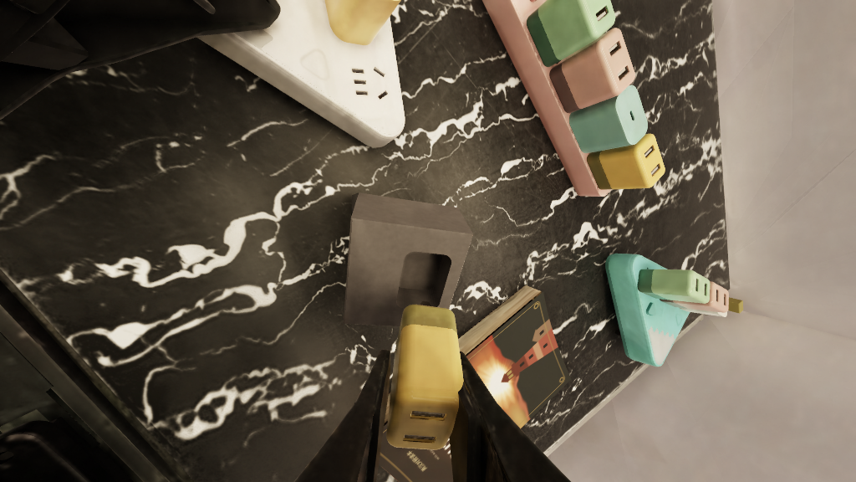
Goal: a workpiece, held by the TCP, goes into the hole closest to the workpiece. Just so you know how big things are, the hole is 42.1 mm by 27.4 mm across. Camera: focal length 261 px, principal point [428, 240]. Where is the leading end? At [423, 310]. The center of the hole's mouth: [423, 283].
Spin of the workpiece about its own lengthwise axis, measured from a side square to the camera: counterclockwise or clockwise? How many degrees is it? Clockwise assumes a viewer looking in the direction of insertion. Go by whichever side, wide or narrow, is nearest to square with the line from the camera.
clockwise, 11°
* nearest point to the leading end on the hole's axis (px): [424, 292]

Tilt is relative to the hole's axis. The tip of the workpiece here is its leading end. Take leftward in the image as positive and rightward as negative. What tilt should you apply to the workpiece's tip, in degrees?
6°

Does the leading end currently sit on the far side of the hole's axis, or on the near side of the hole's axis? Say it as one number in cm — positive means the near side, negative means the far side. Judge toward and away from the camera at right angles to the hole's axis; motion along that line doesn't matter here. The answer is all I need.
-1.3

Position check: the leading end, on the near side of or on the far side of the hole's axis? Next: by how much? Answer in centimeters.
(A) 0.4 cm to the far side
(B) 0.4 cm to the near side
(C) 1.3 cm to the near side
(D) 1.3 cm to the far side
D
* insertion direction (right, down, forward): [-0.12, -0.49, 0.86]

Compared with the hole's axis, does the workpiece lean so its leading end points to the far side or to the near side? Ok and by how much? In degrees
0°
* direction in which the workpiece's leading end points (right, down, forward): [-0.02, -0.51, 0.86]

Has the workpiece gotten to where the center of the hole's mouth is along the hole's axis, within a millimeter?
no
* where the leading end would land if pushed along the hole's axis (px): [421, 300]

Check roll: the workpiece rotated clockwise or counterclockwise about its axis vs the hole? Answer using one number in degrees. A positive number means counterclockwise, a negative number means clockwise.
+1

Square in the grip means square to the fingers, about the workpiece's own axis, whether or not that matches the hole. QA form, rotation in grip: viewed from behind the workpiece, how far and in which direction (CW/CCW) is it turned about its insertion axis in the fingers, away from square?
6° CW

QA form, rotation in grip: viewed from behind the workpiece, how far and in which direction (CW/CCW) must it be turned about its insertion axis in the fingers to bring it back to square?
6° CCW
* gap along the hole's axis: 0.8 cm
